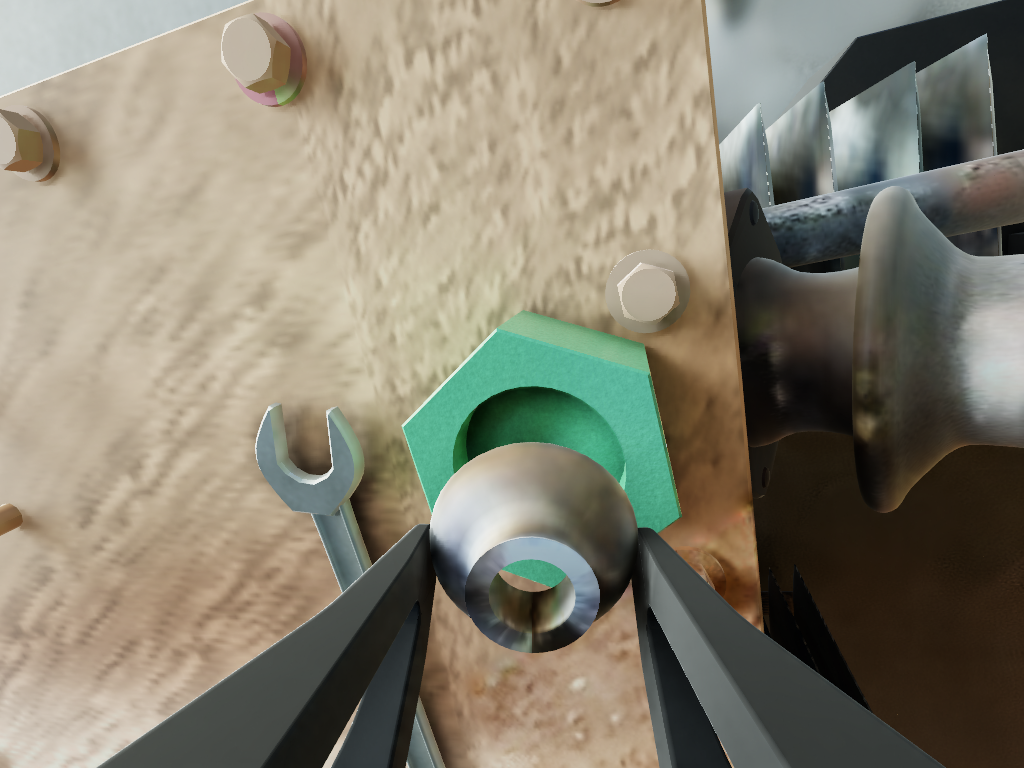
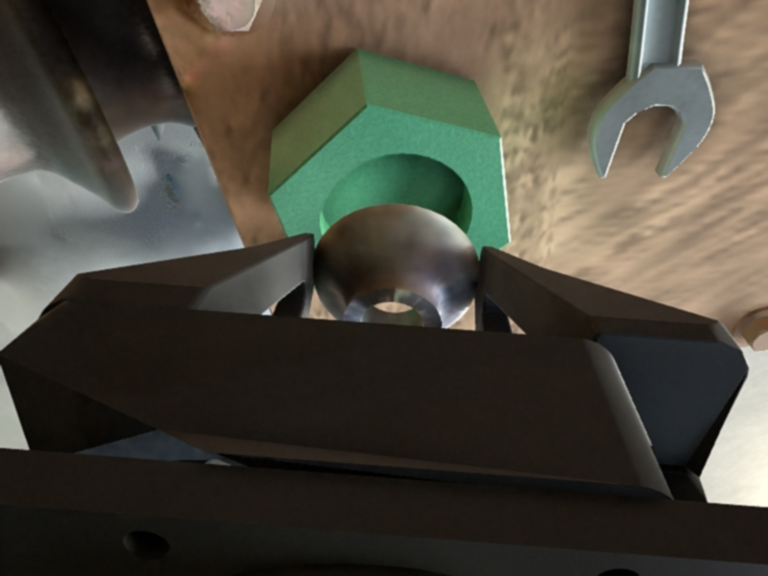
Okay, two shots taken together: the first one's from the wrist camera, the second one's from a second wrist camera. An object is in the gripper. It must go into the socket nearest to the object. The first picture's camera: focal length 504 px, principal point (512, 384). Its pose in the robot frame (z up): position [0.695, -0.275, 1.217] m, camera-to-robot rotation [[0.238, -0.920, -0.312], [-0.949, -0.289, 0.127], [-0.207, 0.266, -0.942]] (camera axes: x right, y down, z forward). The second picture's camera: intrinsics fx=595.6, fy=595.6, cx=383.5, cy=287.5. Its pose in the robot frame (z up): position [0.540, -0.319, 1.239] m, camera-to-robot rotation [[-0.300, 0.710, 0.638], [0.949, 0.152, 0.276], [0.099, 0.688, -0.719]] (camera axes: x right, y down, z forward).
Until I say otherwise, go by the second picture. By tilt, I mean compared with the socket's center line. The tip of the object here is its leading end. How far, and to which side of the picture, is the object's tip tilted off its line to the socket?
9° to the right
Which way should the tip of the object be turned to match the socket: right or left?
Left
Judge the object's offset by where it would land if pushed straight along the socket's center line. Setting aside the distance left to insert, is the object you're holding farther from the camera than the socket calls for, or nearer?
Nearer
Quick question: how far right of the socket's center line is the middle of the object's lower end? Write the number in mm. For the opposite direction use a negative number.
-3
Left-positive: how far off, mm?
3 mm
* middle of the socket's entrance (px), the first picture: (536, 470)
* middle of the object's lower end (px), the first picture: (532, 532)
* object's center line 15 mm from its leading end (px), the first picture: (532, 577)
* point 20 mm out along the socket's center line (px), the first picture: (521, 509)
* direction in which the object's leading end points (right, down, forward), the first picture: [0.05, -0.26, 0.96]
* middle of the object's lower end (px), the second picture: (395, 267)
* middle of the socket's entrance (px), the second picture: (396, 220)
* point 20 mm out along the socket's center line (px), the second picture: (405, 265)
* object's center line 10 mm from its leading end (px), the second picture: (394, 293)
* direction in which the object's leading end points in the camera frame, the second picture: [0.06, -0.69, 0.72]
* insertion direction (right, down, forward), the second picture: [-0.10, -0.69, 0.72]
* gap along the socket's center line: 24 mm
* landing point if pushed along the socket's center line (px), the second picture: (386, 212)
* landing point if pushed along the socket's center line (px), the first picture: (548, 482)
